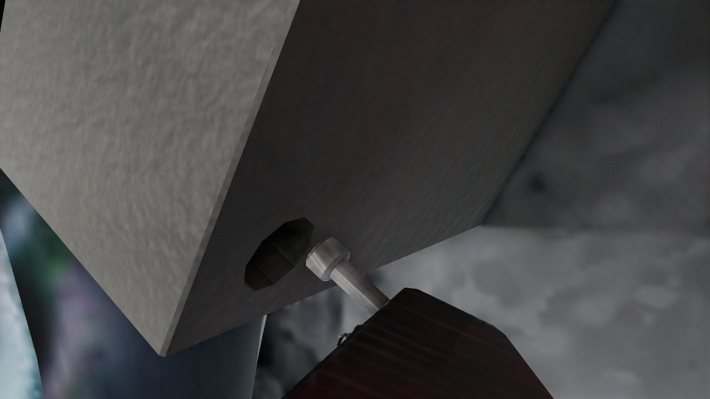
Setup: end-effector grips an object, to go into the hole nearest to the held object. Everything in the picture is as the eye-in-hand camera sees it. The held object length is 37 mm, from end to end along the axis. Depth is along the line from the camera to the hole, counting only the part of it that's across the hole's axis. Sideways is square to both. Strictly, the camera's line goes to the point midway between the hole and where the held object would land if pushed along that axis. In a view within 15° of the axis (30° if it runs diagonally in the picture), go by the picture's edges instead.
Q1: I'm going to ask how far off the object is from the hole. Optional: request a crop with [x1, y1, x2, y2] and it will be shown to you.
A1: [180, 130, 400, 350]
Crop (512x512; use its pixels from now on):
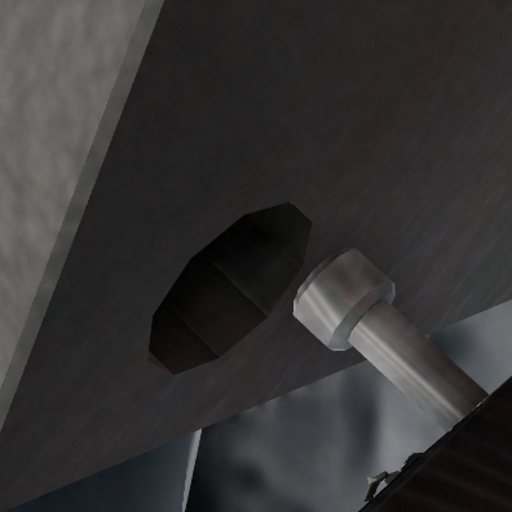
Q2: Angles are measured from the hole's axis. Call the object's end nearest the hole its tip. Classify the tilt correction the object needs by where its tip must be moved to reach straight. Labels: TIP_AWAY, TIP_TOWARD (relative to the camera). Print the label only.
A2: TIP_AWAY
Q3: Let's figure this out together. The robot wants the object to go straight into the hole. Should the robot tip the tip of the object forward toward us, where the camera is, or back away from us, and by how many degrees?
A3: Back away from us, 8 degrees.
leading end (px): (320, 277)
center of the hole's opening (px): (231, 289)
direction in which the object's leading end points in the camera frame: [-0.72, -0.63, 0.28]
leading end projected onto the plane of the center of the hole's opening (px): (277, 237)
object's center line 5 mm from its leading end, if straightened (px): (397, 348)
